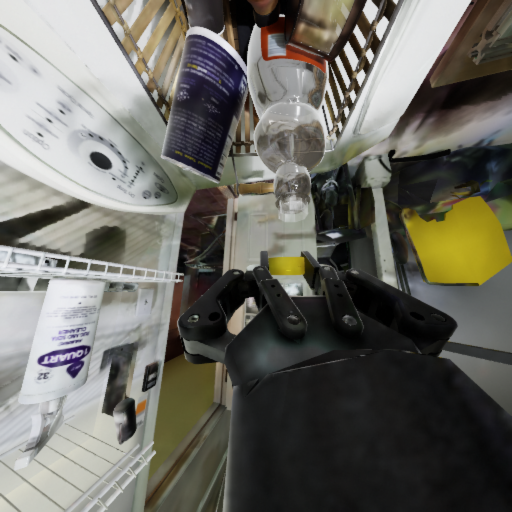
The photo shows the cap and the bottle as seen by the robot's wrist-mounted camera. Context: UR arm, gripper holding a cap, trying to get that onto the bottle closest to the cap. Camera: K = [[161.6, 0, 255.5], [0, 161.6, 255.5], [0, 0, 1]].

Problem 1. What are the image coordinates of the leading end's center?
(285, 257)
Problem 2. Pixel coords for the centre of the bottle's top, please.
(292, 216)
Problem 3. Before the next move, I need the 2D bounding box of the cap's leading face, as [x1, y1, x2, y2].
[268, 256, 304, 258]
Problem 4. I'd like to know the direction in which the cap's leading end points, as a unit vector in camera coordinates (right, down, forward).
[-0.02, -1.00, 0.07]
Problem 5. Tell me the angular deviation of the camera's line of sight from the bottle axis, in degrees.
63.6
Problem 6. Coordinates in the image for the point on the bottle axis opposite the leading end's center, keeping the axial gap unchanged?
(293, 256)
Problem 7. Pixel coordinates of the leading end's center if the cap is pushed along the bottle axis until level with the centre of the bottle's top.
(285, 218)
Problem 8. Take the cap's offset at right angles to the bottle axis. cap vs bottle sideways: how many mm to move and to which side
8 mm, right
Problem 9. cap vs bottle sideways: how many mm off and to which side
8 mm, left
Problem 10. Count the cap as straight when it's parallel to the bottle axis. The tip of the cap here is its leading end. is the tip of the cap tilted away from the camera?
no
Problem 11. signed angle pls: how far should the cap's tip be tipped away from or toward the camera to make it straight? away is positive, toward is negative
+9.2°
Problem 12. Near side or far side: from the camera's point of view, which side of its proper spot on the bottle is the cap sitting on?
Far side
